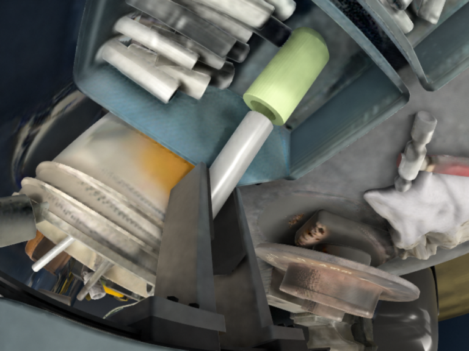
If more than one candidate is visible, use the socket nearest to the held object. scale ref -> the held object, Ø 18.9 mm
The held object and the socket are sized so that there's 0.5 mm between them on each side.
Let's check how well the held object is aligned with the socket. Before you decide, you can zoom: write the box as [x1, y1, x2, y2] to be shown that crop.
[180, 70, 330, 220]
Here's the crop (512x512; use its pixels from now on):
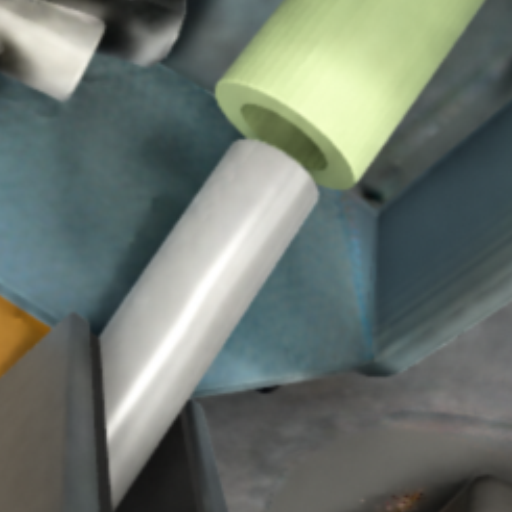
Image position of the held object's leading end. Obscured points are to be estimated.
(277, 168)
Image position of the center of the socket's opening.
(283, 137)
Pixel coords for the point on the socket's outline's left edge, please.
(240, 107)
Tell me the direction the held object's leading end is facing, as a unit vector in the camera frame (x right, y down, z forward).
[0.54, -0.83, 0.13]
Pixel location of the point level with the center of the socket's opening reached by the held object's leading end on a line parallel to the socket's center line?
(295, 143)
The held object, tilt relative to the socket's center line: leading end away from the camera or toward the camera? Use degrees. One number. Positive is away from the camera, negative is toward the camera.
6
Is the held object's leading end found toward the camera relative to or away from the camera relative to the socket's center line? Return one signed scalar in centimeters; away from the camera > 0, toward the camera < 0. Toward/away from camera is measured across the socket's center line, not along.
-0.17
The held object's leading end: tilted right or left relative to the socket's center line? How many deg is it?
left, 2 degrees
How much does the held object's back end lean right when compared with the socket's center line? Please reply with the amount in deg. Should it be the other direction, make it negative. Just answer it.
2
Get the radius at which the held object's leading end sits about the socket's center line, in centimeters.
0.30 cm
